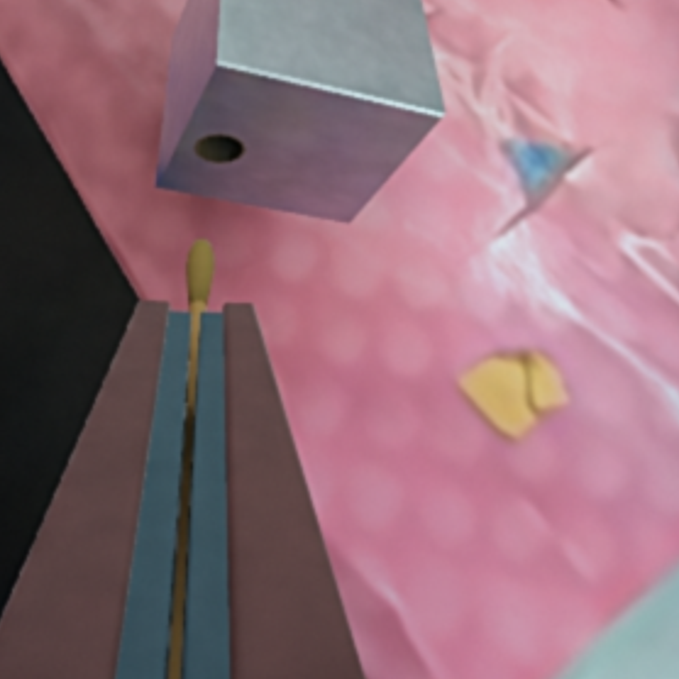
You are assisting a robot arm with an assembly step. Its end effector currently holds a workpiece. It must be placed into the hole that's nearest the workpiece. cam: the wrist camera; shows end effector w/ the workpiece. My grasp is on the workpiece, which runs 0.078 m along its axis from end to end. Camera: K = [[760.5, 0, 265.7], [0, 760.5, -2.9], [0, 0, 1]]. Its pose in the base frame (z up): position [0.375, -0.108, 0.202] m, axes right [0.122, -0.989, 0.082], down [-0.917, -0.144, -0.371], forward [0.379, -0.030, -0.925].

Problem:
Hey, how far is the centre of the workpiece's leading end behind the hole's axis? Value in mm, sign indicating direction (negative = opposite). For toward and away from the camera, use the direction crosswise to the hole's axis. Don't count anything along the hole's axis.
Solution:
+5.7
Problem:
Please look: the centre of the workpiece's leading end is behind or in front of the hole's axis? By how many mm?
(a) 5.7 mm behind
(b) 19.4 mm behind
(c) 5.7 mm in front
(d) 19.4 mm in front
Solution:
a
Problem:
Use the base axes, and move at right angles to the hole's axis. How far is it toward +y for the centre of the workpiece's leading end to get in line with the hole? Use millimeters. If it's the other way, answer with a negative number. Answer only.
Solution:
-2.1
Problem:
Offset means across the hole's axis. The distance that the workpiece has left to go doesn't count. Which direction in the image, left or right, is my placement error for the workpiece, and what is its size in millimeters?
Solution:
Left, 2.3 mm
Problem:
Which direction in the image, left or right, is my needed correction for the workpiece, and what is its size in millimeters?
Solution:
Right, 2.3 mm
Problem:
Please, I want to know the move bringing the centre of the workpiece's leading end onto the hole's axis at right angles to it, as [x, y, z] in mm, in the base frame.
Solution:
[2.5, -2.1, 5.2]
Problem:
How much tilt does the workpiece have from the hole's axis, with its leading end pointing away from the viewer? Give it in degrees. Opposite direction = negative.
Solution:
+16
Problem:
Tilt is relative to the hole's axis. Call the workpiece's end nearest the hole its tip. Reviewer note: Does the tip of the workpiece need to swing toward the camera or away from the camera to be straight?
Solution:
The tip needs to swing 16° toward the camera.
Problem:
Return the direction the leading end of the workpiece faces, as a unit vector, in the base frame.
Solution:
[0.77, 0.07, -0.63]
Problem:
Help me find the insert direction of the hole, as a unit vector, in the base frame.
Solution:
[0.91, 0.08, -0.40]
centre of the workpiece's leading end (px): (202,242)
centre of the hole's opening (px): (219,149)
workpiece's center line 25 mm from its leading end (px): (193,372)
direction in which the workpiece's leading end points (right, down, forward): [-0.02, -0.48, 0.88]
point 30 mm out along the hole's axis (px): (212,310)
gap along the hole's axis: 15.7 mm
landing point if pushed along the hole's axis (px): (206,165)
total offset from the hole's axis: 6.1 mm
